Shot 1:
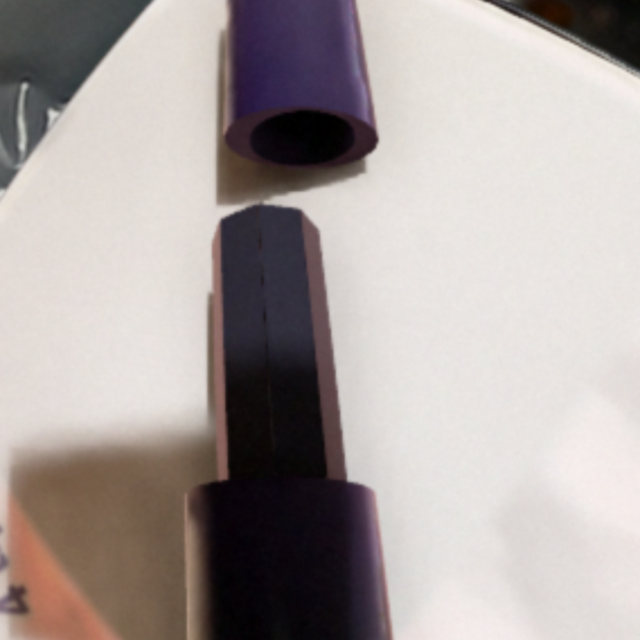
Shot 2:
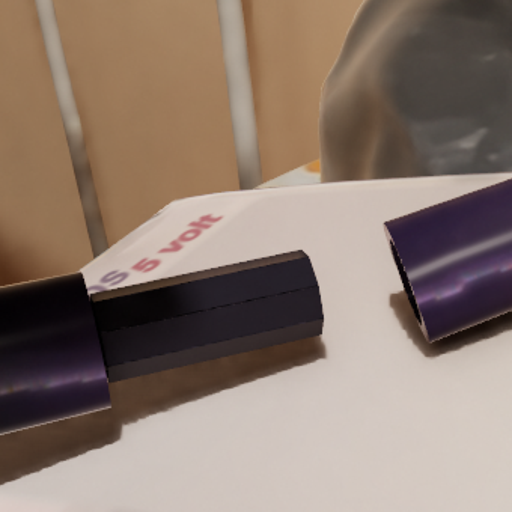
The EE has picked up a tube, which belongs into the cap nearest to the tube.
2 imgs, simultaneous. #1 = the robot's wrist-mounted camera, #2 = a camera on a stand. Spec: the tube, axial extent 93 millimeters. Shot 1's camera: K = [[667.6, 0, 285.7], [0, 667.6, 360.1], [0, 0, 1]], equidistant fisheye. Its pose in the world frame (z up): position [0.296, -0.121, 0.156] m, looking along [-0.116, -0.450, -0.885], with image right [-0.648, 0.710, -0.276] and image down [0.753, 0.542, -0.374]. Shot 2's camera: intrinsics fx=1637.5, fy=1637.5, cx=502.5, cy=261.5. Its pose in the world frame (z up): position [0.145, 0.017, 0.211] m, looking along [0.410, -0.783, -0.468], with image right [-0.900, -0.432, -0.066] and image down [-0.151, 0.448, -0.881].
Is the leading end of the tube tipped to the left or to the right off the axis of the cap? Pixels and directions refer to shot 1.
left
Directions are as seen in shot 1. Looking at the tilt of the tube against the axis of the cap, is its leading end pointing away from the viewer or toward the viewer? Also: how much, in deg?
away, 12°
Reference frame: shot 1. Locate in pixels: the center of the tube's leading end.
(265, 236)
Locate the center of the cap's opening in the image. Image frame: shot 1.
(302, 139)
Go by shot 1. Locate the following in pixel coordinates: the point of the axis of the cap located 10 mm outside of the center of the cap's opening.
(306, 204)
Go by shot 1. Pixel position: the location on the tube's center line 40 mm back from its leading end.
(286, 556)
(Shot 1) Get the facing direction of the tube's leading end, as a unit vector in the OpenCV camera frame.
[-0.07, -0.90, 0.43]
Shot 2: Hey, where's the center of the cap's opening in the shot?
(406, 282)
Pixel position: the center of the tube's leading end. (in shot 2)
(311, 292)
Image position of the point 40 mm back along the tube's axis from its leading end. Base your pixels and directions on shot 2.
(53, 347)
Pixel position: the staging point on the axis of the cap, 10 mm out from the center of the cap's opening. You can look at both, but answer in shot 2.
(345, 304)
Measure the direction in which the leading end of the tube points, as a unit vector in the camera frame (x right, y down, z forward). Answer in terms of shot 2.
[0.93, -0.20, 0.30]
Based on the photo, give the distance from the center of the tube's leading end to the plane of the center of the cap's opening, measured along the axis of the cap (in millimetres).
14.2 mm
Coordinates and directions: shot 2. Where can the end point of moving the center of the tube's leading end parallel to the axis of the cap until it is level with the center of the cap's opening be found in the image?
(396, 261)
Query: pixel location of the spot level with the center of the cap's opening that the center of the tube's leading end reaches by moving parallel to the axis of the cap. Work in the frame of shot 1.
(261, 142)
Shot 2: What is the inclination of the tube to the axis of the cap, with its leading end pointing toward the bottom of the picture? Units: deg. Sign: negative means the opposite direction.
8
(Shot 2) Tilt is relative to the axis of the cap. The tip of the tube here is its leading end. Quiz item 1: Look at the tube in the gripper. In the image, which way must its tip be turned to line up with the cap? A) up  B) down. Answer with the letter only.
A
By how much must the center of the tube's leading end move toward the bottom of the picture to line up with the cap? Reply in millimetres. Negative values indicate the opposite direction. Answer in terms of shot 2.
3.6
